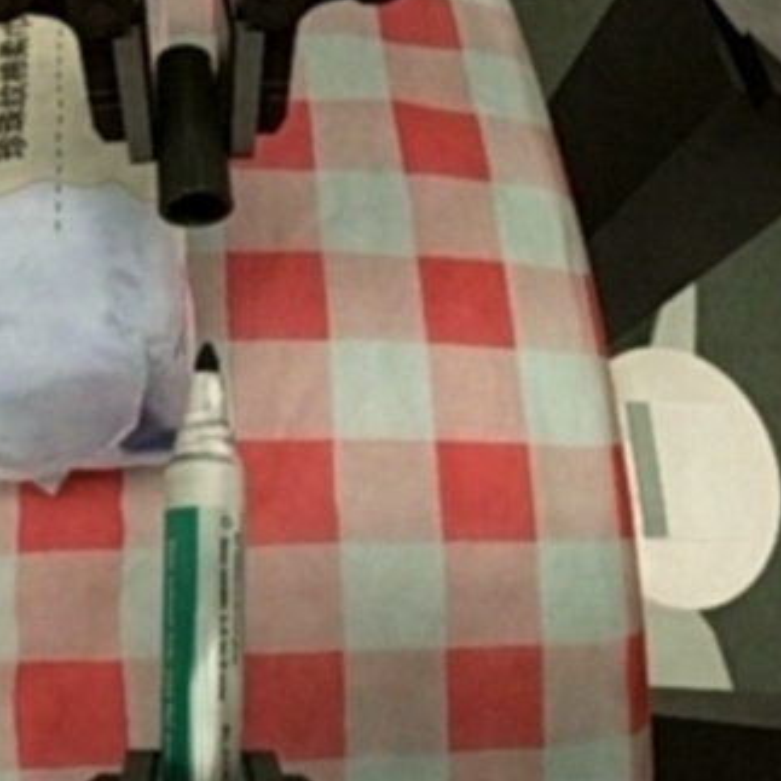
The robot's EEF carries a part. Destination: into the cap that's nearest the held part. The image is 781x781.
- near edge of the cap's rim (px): (194, 194)
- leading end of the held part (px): (207, 343)
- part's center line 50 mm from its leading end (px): (203, 587)
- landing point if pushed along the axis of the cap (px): (196, 216)
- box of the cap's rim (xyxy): [166, 194, 226, 223]
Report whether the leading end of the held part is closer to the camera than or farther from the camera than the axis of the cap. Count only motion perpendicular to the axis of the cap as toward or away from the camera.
farther
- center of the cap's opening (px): (196, 209)
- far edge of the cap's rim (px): (197, 224)
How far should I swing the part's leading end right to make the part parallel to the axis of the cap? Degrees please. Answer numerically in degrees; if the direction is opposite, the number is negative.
-5.1
